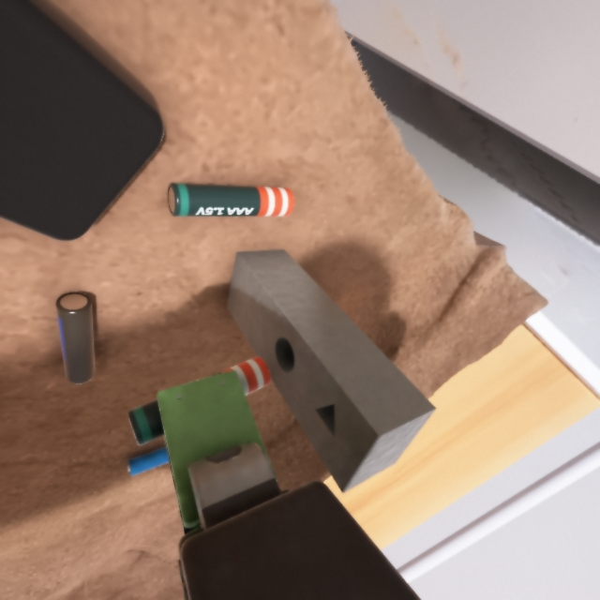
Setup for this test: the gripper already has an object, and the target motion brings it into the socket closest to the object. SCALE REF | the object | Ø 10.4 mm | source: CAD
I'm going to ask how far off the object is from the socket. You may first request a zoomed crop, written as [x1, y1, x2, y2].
[220, 300, 330, 410]
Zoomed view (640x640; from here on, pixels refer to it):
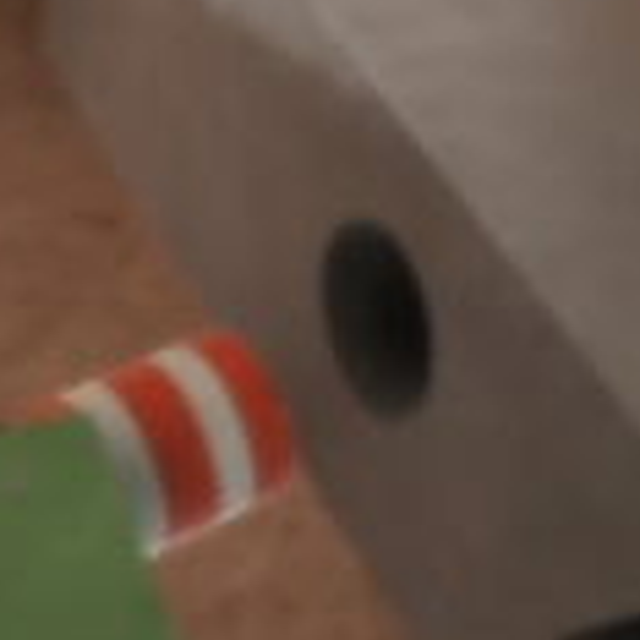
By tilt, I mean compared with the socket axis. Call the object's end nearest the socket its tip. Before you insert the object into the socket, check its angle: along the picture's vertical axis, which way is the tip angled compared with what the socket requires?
Up
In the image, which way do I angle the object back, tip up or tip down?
Tip down
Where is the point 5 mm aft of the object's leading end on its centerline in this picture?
[194, 435]
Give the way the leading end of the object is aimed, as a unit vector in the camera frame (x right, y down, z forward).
[0.81, -0.28, 0.52]
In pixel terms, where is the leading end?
[267, 402]
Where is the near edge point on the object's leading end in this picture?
[300, 396]
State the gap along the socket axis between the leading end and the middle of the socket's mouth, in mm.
7 mm
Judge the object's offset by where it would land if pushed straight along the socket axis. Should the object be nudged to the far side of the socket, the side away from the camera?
No
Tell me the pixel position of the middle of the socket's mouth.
[375, 320]
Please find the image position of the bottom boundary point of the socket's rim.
[400, 424]
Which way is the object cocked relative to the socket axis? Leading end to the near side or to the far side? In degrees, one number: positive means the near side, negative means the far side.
4
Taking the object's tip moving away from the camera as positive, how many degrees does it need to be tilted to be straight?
4°
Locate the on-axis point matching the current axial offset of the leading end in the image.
[278, 344]
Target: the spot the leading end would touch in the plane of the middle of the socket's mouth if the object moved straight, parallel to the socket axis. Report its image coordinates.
[362, 377]
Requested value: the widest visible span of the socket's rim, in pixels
211 px
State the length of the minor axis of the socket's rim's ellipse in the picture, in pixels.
103 px
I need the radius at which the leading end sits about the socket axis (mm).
4 mm
